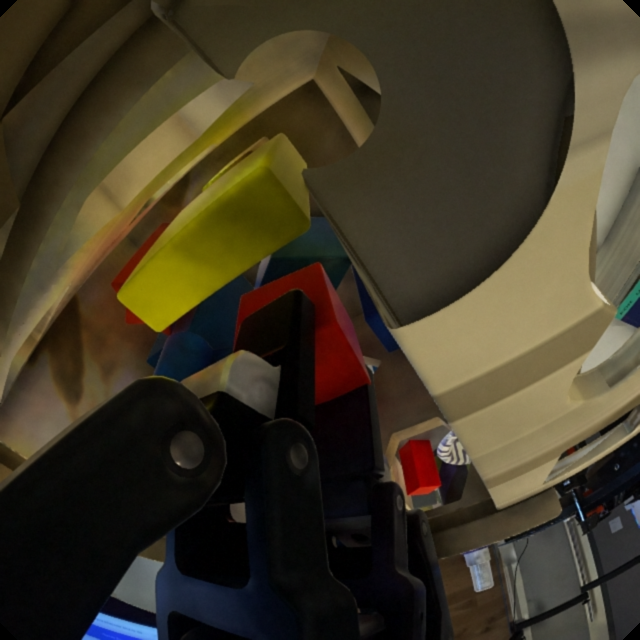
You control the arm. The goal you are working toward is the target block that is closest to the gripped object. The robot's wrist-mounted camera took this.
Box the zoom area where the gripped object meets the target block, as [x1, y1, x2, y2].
[210, 220, 410, 420]
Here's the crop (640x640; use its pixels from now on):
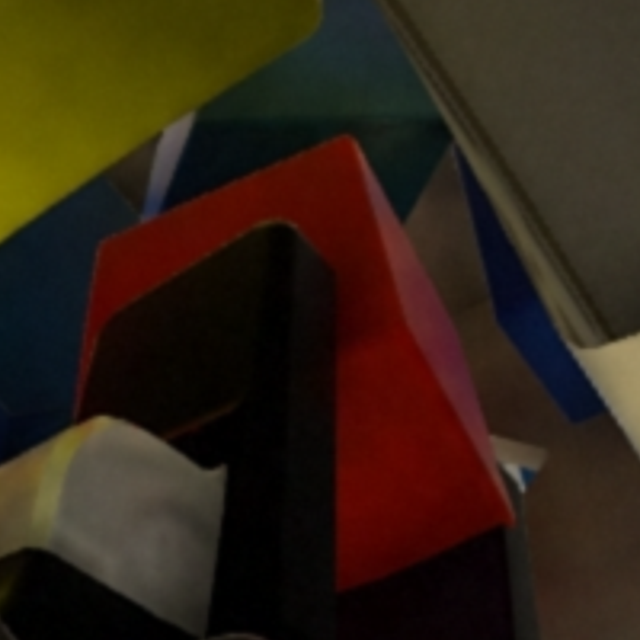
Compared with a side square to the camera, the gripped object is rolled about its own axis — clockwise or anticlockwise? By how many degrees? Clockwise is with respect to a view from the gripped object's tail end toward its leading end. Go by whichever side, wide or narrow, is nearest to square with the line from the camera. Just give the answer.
Anticlockwise, 29°
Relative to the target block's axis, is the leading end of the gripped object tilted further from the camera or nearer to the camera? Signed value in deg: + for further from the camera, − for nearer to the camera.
0
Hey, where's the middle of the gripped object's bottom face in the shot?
(281, 286)
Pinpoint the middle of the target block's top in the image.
(282, 220)
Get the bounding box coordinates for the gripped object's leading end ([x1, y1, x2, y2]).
[92, 127, 458, 411]
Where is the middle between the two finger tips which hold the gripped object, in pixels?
(327, 399)
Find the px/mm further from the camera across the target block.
6.8
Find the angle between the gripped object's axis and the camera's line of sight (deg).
39°
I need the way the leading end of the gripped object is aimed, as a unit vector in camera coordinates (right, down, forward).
[-0.04, -0.66, 0.75]
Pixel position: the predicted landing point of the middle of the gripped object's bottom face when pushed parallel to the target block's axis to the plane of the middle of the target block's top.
(282, 218)
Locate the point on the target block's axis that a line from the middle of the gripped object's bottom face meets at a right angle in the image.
(281, 288)
